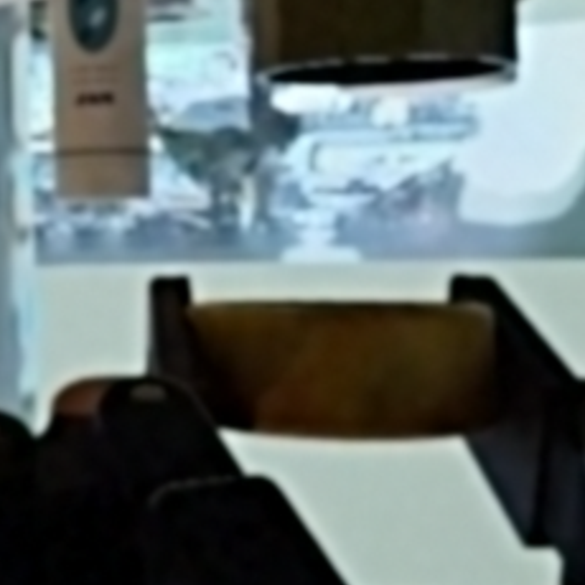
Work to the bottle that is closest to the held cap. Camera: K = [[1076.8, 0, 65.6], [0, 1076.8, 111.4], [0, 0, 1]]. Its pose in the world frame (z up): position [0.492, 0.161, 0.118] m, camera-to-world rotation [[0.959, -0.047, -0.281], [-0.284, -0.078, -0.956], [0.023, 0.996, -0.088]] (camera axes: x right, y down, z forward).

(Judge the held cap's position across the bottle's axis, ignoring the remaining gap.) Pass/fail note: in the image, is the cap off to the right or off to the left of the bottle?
Off to the left
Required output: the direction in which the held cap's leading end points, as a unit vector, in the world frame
[0.01, -0.06, -1.00]
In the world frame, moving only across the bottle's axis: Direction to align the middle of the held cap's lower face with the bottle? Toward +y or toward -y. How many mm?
Hard to tell from this view: somewhere between 6.0 mm -y and 8.0 mm +y. A closer look or another angle would help.
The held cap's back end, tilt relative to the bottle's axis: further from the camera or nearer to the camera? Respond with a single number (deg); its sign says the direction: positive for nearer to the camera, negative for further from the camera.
+3.7
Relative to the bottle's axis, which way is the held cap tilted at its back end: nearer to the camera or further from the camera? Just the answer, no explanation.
Nearer
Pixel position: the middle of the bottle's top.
x=382, y=75
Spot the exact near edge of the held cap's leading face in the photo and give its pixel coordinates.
x=328, y=305
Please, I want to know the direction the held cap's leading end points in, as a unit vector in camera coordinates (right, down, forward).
[0.01, -0.99, 0.15]
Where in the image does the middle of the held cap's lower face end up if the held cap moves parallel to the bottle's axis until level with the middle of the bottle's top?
x=322, y=78
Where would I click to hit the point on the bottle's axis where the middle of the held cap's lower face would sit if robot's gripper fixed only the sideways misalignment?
x=394, y=300
